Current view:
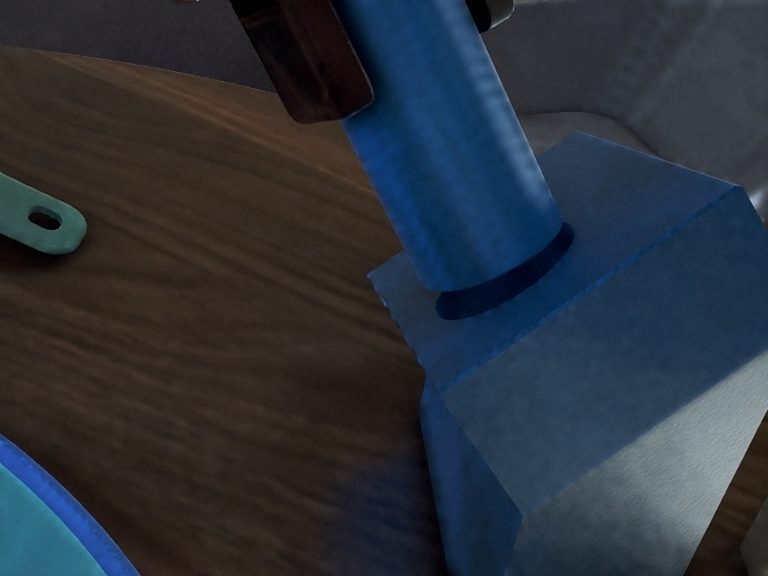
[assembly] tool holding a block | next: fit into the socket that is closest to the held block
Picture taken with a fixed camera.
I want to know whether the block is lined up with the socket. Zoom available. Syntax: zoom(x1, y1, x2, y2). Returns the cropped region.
zoom(230, 0, 670, 440)
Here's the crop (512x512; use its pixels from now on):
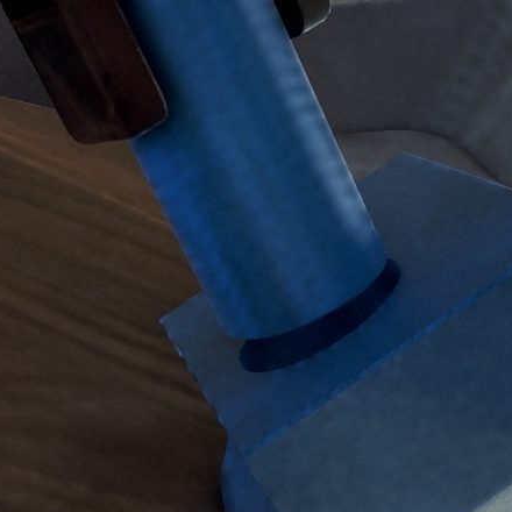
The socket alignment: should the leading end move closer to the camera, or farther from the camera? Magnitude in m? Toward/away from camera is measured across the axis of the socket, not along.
0.001 m farther
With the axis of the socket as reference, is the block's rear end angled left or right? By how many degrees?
7 degrees right
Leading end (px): [304, 292]
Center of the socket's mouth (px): [318, 313]
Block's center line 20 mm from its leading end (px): [253, 185]
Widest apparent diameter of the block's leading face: 180 px
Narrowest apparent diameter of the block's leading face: 58 px
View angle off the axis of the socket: 70 degrees
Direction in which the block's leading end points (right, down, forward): [0.44, 0.84, 0.31]
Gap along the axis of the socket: 0.005 m
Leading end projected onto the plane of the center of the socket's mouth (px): [318, 314]
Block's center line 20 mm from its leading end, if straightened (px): [239, 192]
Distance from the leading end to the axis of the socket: 0.001 m
